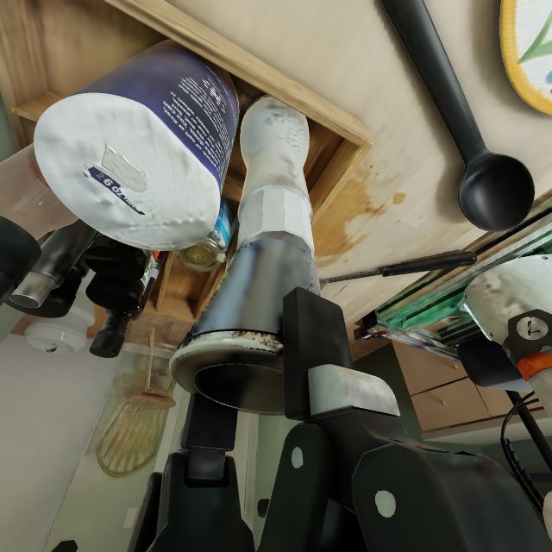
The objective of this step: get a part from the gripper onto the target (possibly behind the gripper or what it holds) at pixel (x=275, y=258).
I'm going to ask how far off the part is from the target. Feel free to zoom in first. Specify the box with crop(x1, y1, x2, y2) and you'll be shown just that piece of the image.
crop(100, 210, 360, 470)
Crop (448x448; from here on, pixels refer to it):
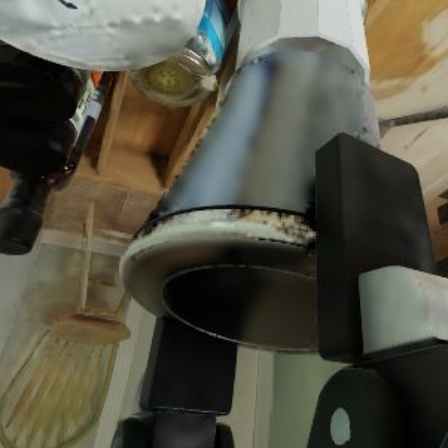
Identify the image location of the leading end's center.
(299, 110)
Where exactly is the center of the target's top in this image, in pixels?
(302, 84)
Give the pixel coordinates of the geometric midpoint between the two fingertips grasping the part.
(274, 199)
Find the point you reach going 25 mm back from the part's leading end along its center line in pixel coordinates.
(289, 175)
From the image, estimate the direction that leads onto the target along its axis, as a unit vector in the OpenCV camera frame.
[-0.01, -0.77, 0.64]
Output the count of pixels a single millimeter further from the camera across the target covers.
2.2
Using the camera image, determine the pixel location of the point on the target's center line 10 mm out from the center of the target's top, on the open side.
(303, 108)
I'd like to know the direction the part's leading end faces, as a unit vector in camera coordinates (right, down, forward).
[0.11, -0.71, 0.69]
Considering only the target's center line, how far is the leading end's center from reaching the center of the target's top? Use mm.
5 mm
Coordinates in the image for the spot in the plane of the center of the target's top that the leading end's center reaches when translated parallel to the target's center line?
(299, 98)
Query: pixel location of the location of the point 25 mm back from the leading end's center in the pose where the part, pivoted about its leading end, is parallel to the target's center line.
(299, 179)
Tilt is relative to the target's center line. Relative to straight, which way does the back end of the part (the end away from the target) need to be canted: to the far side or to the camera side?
Far side
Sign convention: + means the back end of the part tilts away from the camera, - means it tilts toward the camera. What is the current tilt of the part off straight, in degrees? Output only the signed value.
-4
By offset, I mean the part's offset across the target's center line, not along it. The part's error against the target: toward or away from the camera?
Away
